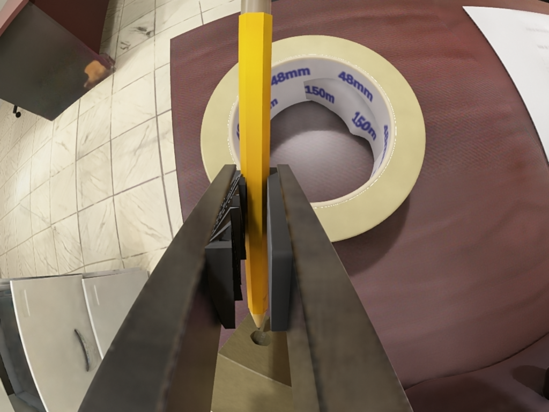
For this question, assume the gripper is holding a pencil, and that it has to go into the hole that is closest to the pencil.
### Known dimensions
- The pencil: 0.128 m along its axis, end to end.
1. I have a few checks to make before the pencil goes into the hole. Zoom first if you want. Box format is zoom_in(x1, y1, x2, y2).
zoom_in(220, 280, 320, 380)
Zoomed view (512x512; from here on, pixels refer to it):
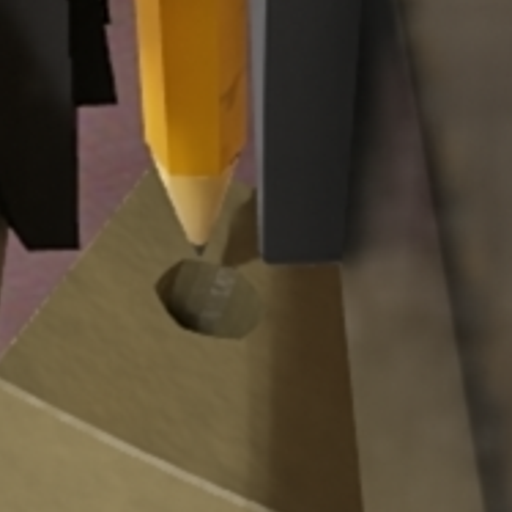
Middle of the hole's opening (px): x=211, y=298
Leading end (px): x=199, y=253
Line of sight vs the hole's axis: 47 deg
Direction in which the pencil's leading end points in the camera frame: [-0.02, 0.86, 0.51]
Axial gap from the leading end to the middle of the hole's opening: 5.6 mm
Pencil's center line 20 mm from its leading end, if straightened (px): x=262, y=84
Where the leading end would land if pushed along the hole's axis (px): x=184, y=294
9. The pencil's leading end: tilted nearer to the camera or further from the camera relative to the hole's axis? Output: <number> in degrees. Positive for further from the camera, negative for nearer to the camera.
+18
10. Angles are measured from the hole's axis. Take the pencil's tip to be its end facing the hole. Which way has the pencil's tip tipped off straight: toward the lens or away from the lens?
Away from the lens, by 18°.
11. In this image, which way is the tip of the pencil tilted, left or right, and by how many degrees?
Right, 12 degrees
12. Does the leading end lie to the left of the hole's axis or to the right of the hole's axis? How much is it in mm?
2.4 mm left
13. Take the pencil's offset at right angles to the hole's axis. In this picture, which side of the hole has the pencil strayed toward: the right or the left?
It has strayed toward the left.
